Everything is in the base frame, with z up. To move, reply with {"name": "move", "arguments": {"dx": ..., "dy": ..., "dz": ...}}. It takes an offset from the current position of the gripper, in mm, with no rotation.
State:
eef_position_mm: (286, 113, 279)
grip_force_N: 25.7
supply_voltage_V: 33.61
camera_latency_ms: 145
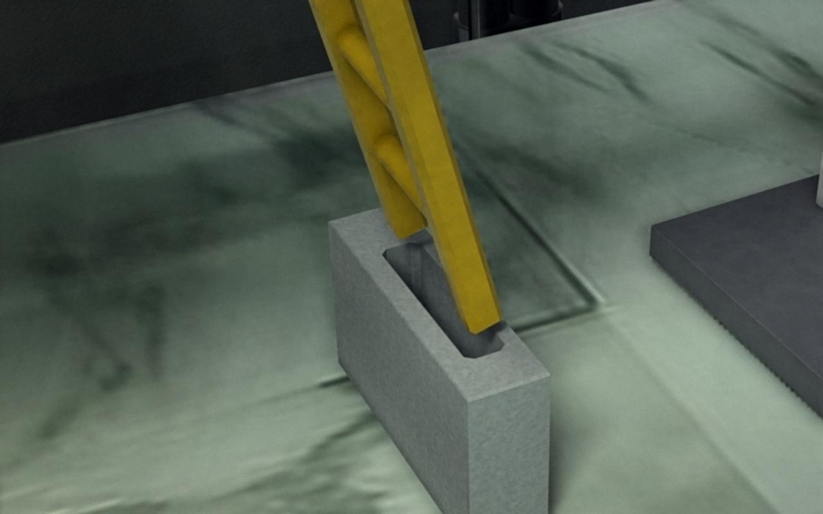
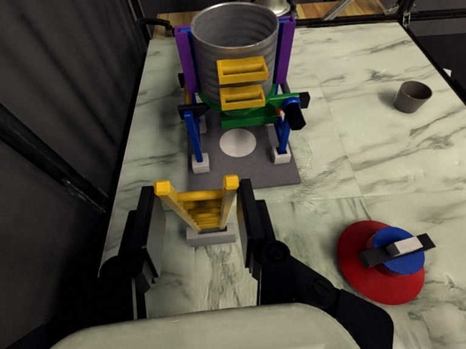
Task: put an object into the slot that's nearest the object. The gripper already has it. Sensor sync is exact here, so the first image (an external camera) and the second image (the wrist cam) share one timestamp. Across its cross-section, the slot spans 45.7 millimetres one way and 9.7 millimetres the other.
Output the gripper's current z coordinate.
279
